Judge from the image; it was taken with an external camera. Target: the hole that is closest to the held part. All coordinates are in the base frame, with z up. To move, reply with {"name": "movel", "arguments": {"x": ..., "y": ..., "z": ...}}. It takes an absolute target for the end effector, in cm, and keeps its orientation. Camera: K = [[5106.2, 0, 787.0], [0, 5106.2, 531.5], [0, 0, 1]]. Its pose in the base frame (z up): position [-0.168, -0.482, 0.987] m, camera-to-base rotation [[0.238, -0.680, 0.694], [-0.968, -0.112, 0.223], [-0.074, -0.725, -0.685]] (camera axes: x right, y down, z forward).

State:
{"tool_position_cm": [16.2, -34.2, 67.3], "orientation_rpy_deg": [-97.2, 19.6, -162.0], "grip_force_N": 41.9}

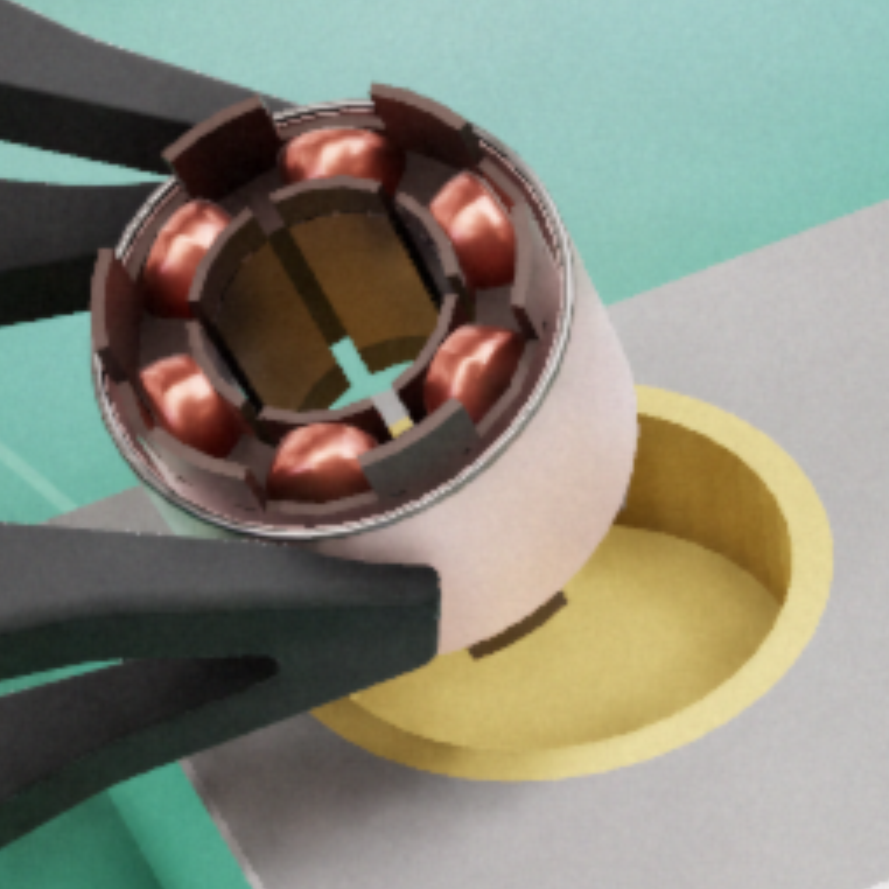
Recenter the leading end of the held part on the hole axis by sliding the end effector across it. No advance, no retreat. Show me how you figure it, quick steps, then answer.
Now at [16.2, -34.2, 67.3]
Move by [0.4, -0.9, 0.0]
x: 16.2 + 0.4 = 16.6
y: -34.2 - 0.9 = -35.1
z: 67.3 + 0.0 = 67.3
=> {"name": "movel", "arguments": {"x": 16.6, "y": -35.1, "z": 67.3}}
